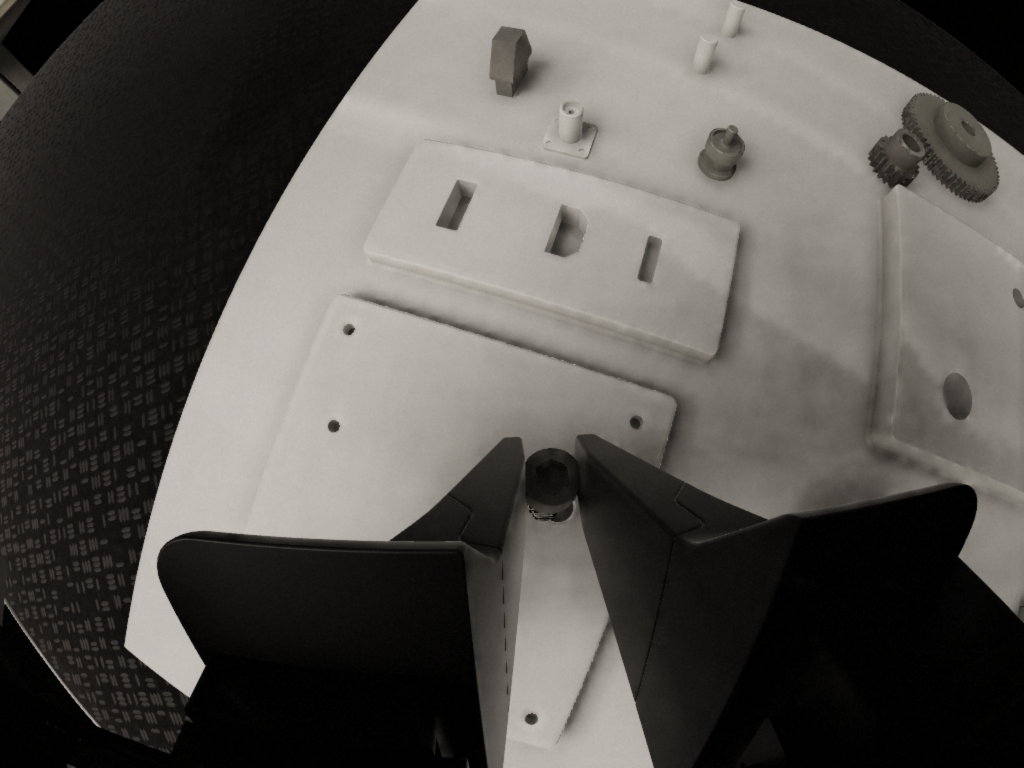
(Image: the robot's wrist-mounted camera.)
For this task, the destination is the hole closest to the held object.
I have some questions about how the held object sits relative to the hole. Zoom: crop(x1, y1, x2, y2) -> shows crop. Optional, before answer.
crop(490, 440, 610, 560)
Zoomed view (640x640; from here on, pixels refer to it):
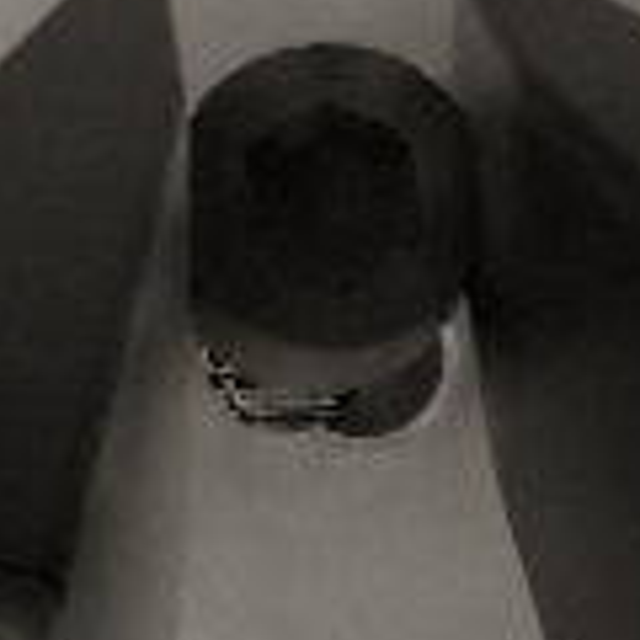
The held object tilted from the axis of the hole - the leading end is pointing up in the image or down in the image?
down
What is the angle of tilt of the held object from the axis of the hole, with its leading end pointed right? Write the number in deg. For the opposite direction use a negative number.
-4
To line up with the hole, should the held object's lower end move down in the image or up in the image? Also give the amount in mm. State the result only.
1 mm down
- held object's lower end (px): (282, 351)
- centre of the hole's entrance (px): (369, 360)
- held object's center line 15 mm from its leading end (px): (305, 276)
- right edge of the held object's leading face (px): (366, 352)
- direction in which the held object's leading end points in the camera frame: [-0.01, 0.45, 0.89]
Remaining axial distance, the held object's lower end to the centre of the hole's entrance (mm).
Hard to tell from nearly end-on: roughly 0 to 7 mm. A side view would help.
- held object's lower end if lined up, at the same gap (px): (372, 362)
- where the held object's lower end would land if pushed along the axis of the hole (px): (281, 350)
